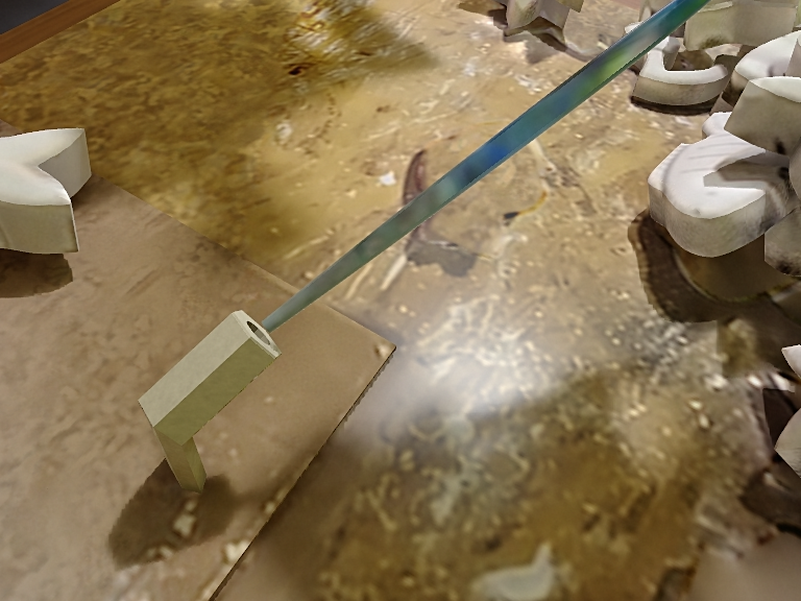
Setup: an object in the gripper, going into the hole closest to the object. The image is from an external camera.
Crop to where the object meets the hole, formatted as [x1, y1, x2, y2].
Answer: [190, 180, 360, 350]
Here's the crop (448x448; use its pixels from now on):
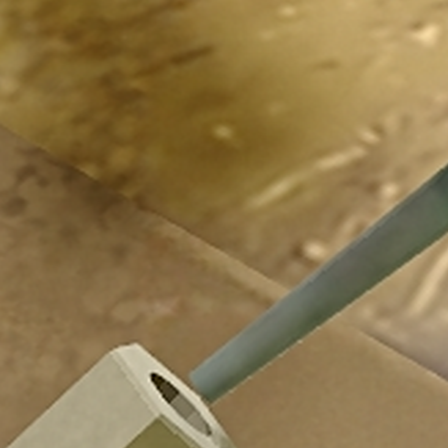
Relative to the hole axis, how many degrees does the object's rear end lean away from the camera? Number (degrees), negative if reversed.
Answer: +2
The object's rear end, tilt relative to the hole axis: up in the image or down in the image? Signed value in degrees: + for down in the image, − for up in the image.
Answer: +5
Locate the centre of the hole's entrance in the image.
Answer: (181, 404)
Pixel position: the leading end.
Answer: (200, 389)
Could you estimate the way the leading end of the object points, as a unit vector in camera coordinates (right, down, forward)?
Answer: [-0.79, 0.61, -0.03]
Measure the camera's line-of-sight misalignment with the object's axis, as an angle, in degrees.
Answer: 81
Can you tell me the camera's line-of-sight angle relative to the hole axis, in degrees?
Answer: 78
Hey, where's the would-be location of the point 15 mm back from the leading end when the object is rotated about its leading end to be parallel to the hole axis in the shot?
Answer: (320, 277)
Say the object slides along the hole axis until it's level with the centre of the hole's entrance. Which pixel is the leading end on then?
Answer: (180, 408)
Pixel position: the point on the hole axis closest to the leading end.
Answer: (201, 385)
